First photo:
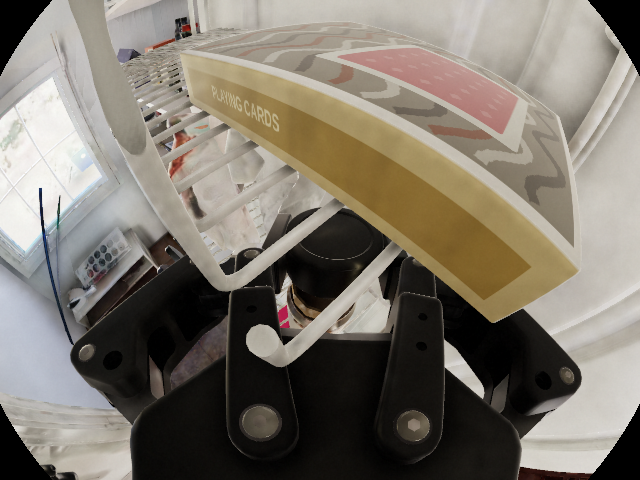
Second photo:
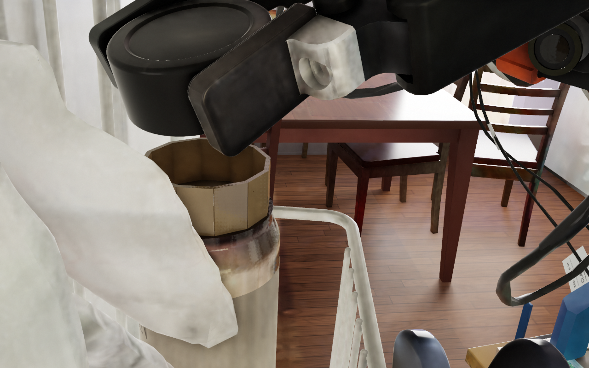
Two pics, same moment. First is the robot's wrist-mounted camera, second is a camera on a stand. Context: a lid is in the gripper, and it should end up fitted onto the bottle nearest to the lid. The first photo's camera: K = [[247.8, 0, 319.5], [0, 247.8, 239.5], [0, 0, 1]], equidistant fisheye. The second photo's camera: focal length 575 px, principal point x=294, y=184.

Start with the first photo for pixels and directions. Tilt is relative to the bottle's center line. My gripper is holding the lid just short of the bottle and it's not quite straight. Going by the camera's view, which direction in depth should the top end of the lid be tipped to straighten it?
Toward the camera

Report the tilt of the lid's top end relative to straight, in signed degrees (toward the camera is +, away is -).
-16°

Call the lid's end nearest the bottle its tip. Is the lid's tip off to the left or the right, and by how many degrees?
The right, 6°
